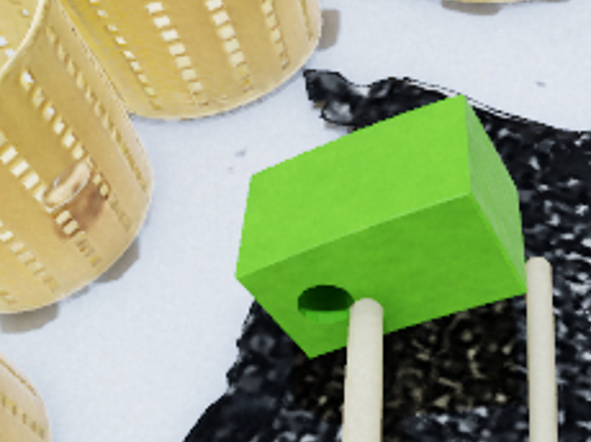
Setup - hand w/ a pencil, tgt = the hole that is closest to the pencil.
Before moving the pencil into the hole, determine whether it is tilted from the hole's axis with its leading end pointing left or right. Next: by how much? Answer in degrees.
0°
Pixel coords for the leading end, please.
(366, 306)
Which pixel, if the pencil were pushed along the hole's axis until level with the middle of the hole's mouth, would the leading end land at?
(366, 305)
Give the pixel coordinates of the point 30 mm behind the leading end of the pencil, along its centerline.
(362, 405)
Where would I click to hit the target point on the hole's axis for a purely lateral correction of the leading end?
(325, 305)
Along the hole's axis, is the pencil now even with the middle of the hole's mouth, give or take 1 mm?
yes
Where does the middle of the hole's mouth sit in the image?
(325, 304)
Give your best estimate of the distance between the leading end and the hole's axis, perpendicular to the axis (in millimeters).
9.0 mm
